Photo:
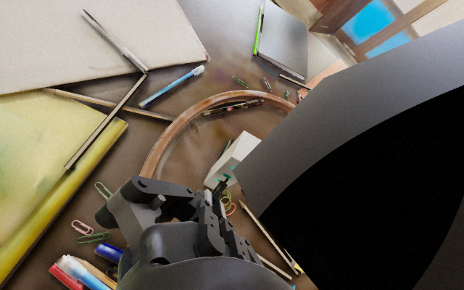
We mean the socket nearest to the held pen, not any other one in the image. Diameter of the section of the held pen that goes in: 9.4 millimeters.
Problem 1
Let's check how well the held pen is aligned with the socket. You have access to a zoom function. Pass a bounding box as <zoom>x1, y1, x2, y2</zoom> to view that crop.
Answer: <zoom>170, 140, 270, 240</zoom>
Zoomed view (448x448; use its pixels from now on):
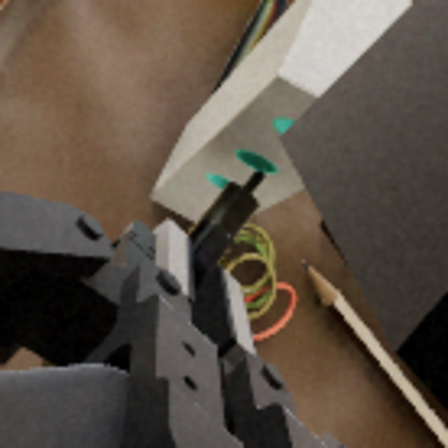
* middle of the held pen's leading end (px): (262, 170)
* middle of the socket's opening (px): (256, 161)
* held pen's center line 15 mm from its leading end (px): (224, 219)
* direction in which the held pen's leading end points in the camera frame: [0.59, -0.69, 0.42]
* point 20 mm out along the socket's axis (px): (221, 237)
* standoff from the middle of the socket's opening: 2 mm
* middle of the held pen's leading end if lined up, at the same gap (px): (253, 168)
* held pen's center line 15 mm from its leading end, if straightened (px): (237, 227)
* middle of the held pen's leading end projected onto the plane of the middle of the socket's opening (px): (265, 164)
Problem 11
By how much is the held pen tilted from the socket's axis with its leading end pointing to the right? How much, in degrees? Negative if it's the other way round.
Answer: 13.4
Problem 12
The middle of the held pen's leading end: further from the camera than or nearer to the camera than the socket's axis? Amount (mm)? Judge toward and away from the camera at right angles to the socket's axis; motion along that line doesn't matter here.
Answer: Can't tell exactly from this view: probably between 6 mm nearer and 5 mm further. A closer look or another angle would help.
